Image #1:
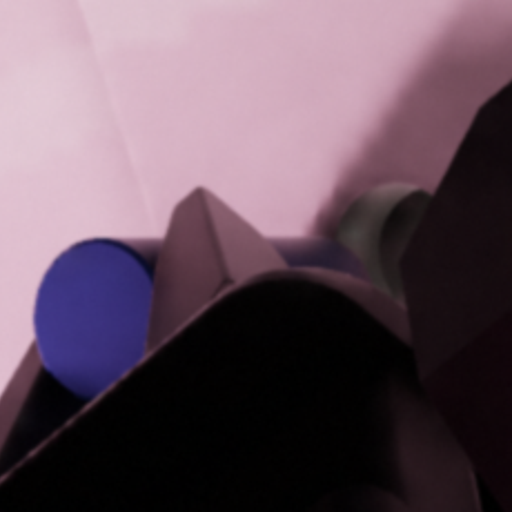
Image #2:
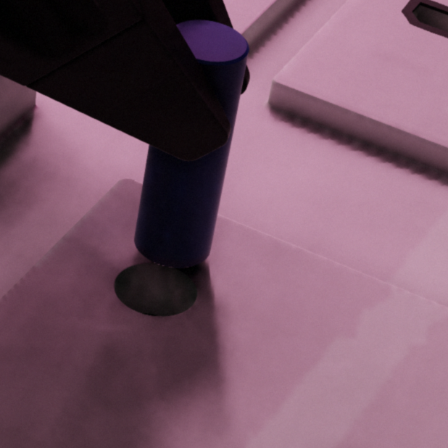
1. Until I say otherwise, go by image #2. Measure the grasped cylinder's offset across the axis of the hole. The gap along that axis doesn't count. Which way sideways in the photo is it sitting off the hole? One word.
right

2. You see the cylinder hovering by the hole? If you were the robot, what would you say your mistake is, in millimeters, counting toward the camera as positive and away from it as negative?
-10.6 mm
